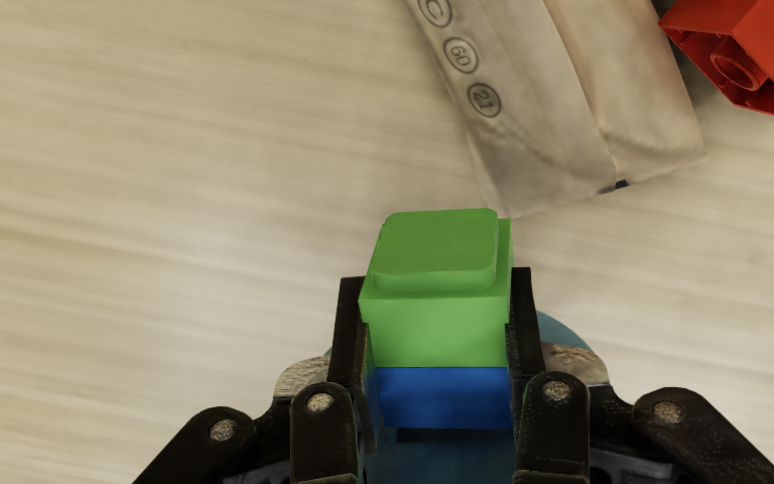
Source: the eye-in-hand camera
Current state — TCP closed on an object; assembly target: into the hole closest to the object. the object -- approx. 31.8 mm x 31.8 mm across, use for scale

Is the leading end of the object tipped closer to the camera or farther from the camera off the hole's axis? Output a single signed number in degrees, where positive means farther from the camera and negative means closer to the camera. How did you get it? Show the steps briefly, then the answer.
If it were straight, the object would be seen about 45° from end-on
It's seen about 48° from end-on
Its rear end leans 48 - 45 = 3° farther from the camera, so its leading end points closer to the camera
Answer: -3

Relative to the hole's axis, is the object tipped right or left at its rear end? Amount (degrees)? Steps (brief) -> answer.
Leading end at (455, 382)
30 mm back along its center line: (442, 286)
If it were straight, that would be at (444, 289)
The difference has a component of 1.7 px left
At about 4.32 px/mm, that's 1.7 / 4.32 = 0.4 mm
Its rear end leans asin(0.4 / 30) = 1° that way, so its leading end points right
Answer: 1 degree left

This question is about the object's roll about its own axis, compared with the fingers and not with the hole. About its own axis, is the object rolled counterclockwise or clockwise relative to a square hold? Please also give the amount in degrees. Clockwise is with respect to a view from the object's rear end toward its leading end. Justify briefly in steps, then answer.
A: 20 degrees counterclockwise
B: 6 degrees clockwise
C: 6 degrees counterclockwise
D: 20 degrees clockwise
Across its leading end, its midline runs from (394, 382) to (519, 382)
Square in the fingers, that would run from (393, 386) to (518, 377)
So it's rolled about 6° clockwise
Answer: B

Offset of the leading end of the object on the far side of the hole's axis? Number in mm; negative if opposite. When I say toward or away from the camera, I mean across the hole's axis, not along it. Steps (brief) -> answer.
Leading end at (455, 382), hole at (450, 392)
Gap along the axis ≈ 4.9 mm
Pushed straight in, it lands at (457, 396)
Its miss has a component of 4.7 px closer to the camera
Scale that way ≈ 2.83 px/mm
Offset = 4.7 / 2.83 = 1.7 mm
Answer: -1.7

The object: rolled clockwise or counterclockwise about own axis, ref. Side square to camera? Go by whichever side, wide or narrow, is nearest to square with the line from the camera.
Clockwise

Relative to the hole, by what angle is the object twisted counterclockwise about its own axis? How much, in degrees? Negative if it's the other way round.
-4

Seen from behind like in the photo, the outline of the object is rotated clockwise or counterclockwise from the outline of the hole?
clockwise
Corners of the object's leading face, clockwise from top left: (403, 342), (520, 341), (517, 429), (384, 427)
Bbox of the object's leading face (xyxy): [384, 341, 520, 429]
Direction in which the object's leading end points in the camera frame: [0.15, 0.84, 0.52]
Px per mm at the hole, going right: 3.9
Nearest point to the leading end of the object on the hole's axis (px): (448, 378)
